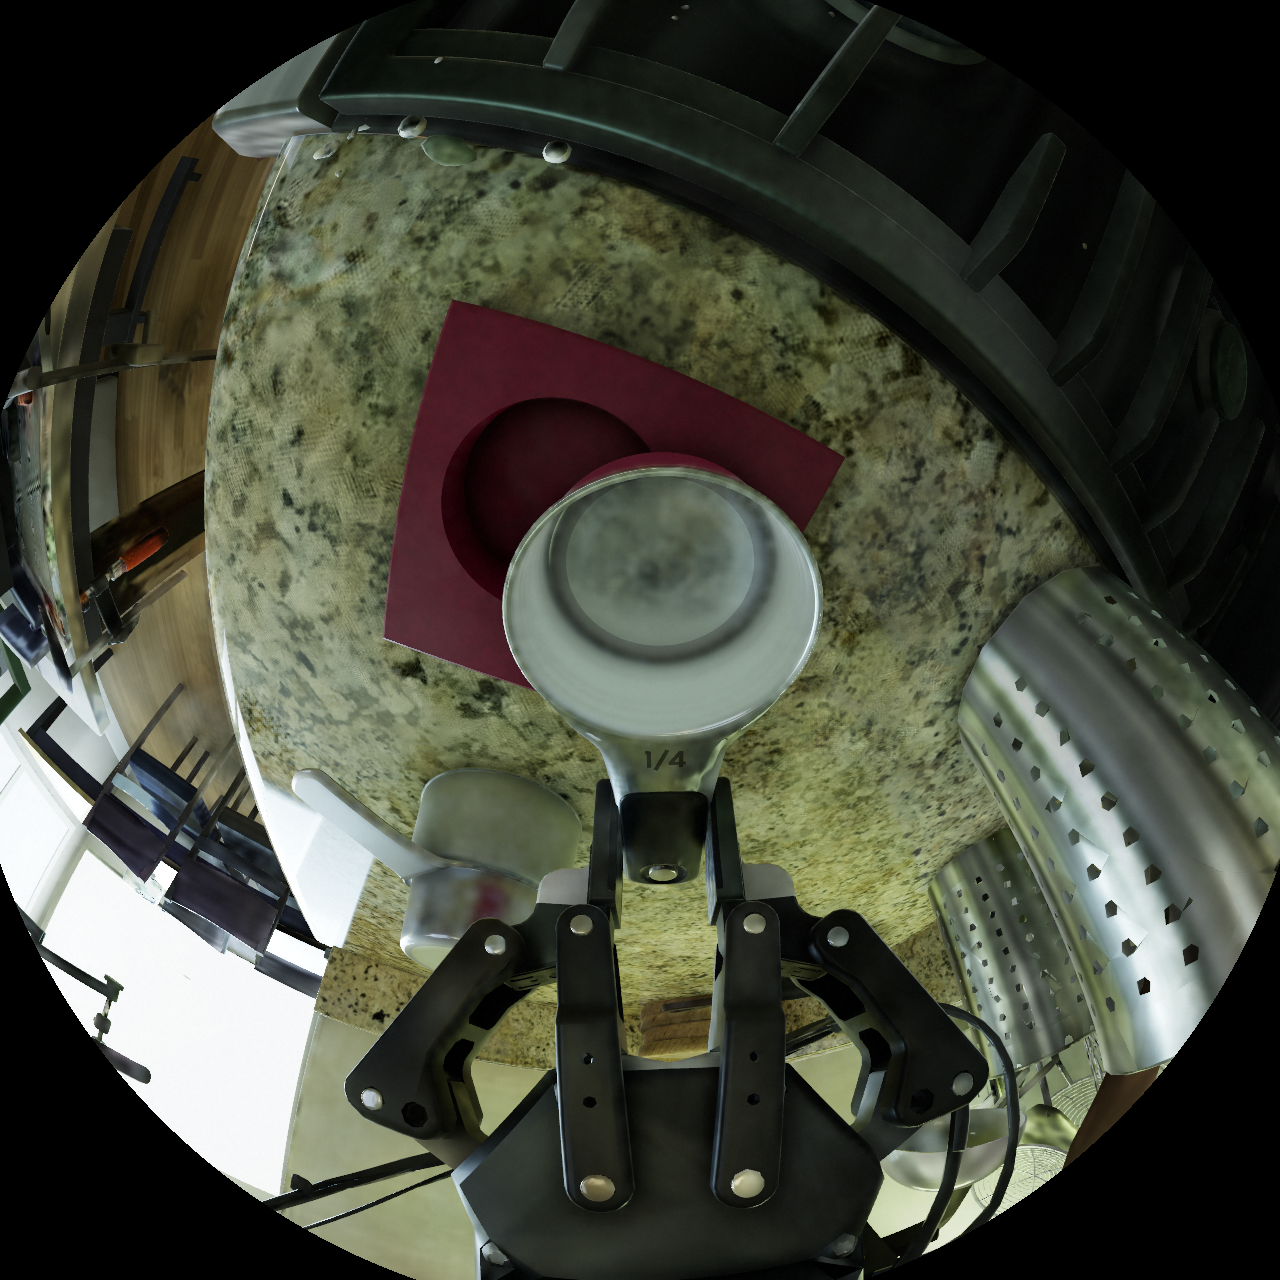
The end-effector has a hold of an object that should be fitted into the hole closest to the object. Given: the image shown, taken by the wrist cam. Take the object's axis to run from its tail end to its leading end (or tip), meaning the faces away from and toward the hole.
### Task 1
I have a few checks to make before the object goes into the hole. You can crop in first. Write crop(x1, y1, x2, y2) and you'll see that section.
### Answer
crop(190, 180, 970, 960)
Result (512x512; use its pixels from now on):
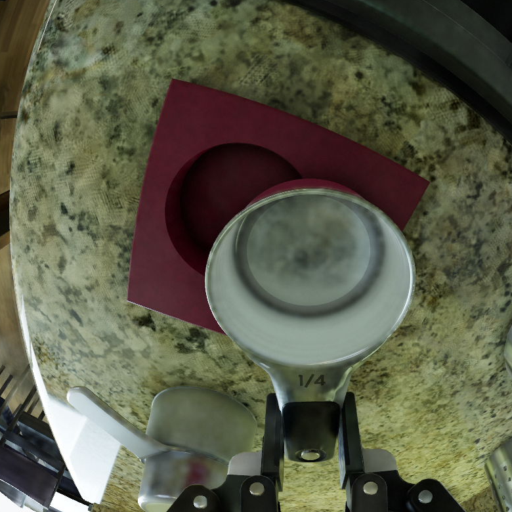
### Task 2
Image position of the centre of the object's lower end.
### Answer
(308, 254)
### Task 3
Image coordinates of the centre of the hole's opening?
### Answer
(236, 219)
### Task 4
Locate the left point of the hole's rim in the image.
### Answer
(164, 210)
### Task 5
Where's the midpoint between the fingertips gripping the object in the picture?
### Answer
(310, 405)
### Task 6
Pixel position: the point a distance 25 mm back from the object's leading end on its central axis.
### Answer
(311, 294)
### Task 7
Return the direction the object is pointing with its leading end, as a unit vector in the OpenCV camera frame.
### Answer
[0.01, -0.58, 0.82]
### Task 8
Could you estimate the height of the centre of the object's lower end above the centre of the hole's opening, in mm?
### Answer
12 mm
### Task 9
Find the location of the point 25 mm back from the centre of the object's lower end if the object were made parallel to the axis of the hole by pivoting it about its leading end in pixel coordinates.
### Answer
(312, 292)
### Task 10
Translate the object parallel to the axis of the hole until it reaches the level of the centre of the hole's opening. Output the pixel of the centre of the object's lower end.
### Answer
(307, 241)
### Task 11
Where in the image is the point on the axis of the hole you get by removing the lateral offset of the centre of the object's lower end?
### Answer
(231, 230)
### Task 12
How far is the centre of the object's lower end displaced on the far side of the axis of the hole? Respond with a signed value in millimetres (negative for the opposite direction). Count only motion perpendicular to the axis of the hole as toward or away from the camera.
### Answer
+4
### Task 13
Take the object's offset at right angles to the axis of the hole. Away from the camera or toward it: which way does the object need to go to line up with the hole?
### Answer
toward
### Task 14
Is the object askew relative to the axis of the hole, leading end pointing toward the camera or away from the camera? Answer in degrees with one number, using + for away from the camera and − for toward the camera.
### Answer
-1
